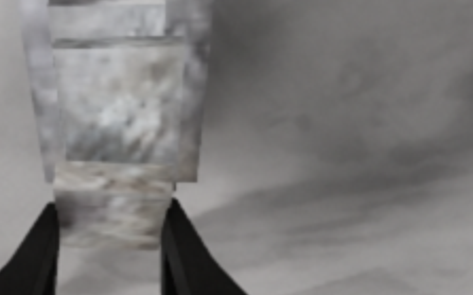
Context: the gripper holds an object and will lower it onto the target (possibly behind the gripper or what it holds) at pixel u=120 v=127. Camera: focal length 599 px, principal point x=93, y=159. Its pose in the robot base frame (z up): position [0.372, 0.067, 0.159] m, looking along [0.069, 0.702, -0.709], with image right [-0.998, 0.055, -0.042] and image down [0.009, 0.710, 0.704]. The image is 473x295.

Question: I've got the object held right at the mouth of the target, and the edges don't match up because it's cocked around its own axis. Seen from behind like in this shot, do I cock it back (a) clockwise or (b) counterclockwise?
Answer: b

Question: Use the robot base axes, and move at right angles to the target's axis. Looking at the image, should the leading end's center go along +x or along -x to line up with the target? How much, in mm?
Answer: 2.9 mm -x

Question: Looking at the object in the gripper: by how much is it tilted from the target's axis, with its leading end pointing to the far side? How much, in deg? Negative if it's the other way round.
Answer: -15

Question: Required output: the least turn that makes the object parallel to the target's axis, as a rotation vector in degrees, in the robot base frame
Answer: [15, -1, 0]

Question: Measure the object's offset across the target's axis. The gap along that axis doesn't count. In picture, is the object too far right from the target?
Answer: No

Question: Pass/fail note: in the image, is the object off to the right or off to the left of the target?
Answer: Off to the left

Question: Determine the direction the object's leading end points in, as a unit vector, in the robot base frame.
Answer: [-0.02, -0.26, -0.96]

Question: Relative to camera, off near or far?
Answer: Far

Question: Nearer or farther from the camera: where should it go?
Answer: nearer
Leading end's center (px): x=111, y=196
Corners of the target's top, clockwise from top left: x=52, y=48, x=185, y=45, x=176, y=191, x=69, y=192
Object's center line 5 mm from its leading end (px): x=111, y=212
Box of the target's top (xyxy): [52, 45, 185, 192]
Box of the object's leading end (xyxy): [55, 160, 172, 225]
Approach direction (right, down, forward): [0.04, -0.70, 0.71]
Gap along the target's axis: 9.5 mm
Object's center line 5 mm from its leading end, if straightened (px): x=111, y=209
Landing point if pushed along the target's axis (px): x=112, y=171
